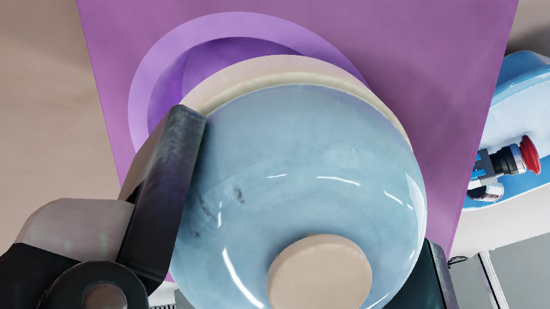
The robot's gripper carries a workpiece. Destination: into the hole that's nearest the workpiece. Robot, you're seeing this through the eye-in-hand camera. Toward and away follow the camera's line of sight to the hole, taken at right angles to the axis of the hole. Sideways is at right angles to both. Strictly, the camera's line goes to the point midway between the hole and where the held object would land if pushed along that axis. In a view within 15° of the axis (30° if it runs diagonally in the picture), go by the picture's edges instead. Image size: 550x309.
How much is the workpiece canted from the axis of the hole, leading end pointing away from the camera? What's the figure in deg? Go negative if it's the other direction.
16
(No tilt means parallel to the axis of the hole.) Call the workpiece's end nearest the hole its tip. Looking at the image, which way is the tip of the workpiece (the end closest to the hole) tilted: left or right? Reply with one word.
left
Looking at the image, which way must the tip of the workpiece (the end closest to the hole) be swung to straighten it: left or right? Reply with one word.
right
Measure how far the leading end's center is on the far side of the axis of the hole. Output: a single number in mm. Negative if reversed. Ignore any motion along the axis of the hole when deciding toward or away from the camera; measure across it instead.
-5.4
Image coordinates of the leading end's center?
[279, 177]
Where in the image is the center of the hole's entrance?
[251, 146]
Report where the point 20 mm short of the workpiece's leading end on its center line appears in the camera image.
[293, 216]
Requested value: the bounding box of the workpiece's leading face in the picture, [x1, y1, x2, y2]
[152, 54, 394, 275]
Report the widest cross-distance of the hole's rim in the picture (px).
224
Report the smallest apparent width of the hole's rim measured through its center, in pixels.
185
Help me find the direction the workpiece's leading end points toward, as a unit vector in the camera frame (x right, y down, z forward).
[-0.18, -0.42, 0.89]
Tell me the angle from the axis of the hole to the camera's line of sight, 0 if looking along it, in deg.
34
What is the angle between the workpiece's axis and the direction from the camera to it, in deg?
29
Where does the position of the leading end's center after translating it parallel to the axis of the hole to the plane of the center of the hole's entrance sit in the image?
[290, 148]
